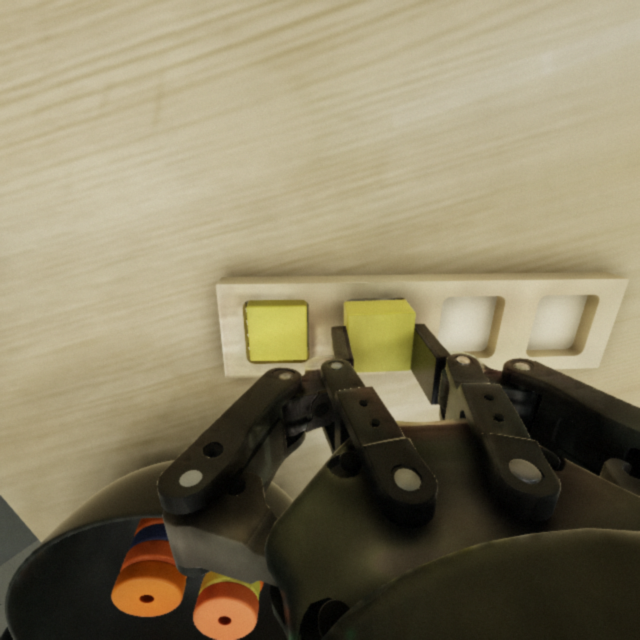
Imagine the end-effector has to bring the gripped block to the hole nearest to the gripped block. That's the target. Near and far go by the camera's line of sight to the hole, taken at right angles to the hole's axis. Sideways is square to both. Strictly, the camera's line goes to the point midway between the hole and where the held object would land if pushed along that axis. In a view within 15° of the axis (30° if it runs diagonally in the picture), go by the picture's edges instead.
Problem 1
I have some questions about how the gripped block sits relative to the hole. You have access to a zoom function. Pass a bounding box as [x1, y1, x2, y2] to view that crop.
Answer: [280, 270, 420, 410]
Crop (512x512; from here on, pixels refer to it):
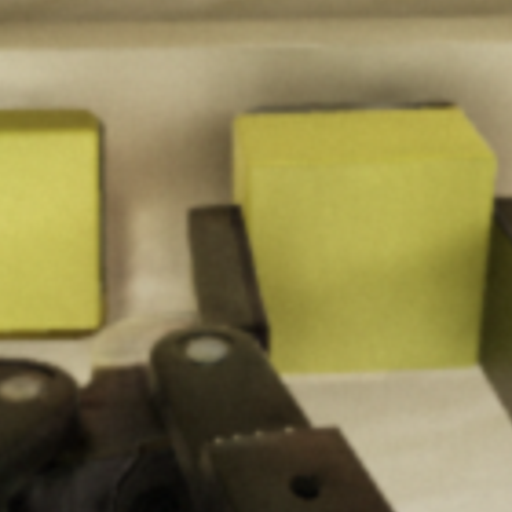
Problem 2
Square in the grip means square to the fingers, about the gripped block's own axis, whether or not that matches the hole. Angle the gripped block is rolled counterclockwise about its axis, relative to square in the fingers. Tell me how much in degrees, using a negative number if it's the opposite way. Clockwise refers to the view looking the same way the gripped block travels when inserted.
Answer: 0
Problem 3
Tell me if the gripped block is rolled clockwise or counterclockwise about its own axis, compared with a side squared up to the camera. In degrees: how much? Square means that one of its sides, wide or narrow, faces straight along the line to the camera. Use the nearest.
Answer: 23° clockwise
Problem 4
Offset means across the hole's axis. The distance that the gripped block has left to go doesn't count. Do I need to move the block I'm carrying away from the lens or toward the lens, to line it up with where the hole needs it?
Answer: I need to move it away from the lens.
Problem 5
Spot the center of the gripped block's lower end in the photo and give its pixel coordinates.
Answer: (342, 212)
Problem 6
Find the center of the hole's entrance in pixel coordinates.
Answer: (346, 222)
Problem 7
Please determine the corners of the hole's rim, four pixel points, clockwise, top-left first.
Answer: (234, 105), (473, 101), (449, 330), (228, 336)
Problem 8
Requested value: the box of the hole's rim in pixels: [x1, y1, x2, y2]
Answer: [228, 101, 473, 336]
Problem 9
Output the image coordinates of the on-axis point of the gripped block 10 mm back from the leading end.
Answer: (356, 244)
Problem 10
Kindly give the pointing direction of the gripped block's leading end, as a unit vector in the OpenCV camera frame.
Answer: [-0.04, -0.40, 0.92]
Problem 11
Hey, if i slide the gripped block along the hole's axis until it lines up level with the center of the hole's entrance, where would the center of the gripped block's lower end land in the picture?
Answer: (332, 191)
